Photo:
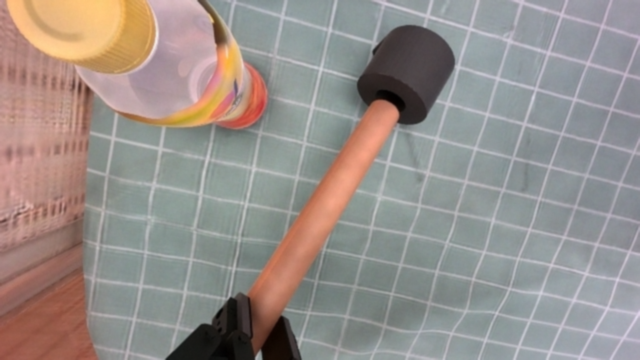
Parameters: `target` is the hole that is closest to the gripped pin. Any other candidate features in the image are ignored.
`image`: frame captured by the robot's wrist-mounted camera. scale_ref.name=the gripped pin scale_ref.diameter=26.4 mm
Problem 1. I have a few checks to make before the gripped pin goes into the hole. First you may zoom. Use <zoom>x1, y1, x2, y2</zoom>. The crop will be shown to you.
<zoom>290, 60, 450, 220</zoom>
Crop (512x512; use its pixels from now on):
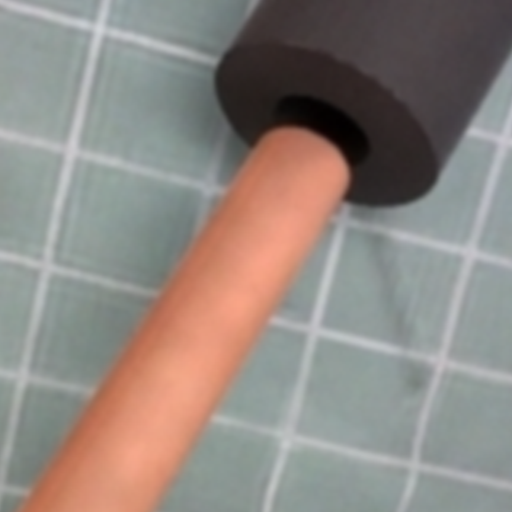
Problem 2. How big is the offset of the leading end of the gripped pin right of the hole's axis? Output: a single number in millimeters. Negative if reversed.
1
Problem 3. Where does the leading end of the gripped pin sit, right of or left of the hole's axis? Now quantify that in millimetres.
right, 1 mm
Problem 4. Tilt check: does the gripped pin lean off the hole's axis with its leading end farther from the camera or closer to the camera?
farther
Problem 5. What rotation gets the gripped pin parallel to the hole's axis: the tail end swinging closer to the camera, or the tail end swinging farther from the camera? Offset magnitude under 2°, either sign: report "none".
farther
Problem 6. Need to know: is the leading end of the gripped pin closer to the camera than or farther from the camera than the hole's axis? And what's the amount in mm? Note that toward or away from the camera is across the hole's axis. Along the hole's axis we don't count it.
0 mm
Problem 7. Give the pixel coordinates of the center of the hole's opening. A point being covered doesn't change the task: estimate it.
(320, 132)
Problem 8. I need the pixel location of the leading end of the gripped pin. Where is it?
(307, 158)
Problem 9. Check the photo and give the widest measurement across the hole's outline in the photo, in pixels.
107 px
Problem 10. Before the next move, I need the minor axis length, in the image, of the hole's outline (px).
56 px
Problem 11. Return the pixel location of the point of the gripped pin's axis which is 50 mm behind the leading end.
(215, 305)
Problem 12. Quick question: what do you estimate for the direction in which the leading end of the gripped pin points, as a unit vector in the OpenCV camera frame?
[0.52, -0.80, 0.30]
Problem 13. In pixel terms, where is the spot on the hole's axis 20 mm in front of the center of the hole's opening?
(283, 192)
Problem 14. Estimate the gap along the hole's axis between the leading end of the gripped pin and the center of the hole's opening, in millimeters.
8 mm
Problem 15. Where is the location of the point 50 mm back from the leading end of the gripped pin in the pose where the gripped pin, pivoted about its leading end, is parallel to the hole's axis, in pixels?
(211, 314)
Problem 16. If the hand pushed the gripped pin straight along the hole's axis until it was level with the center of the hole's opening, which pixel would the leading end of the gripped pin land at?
(322, 133)
